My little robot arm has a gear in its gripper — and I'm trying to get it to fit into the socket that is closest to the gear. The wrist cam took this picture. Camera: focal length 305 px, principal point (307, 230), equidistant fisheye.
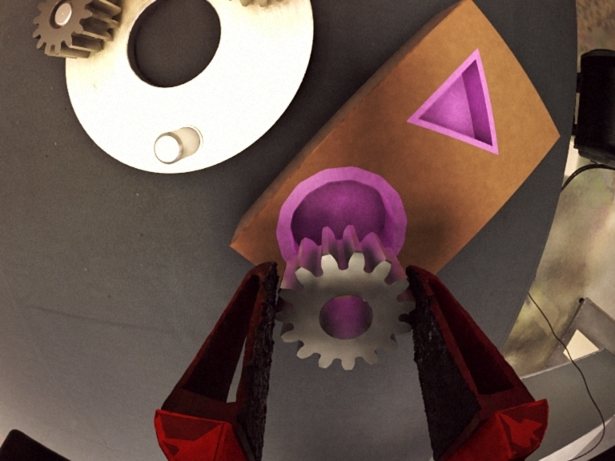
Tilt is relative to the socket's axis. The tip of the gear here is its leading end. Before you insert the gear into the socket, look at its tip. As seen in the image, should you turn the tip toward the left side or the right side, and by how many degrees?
The left side, 3 degrees
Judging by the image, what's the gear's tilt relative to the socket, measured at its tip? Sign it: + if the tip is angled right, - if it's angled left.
3°
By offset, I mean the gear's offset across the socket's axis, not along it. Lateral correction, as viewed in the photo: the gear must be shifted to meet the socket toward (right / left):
Right
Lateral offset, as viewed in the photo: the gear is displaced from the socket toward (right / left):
Left
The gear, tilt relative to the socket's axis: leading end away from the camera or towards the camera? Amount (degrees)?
7° away
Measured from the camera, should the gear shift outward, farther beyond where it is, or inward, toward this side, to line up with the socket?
Inward
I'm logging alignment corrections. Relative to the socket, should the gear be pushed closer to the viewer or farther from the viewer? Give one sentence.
It should be pushed closer to the viewer.
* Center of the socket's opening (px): (343, 232)
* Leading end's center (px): (341, 280)
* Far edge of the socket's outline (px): (357, 276)
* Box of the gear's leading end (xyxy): [283, 224, 398, 327]
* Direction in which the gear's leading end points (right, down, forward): [0.05, -0.29, 0.96]
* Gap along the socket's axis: 24.4 mm
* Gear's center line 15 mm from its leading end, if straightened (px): (348, 304)
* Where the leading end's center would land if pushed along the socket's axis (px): (333, 250)
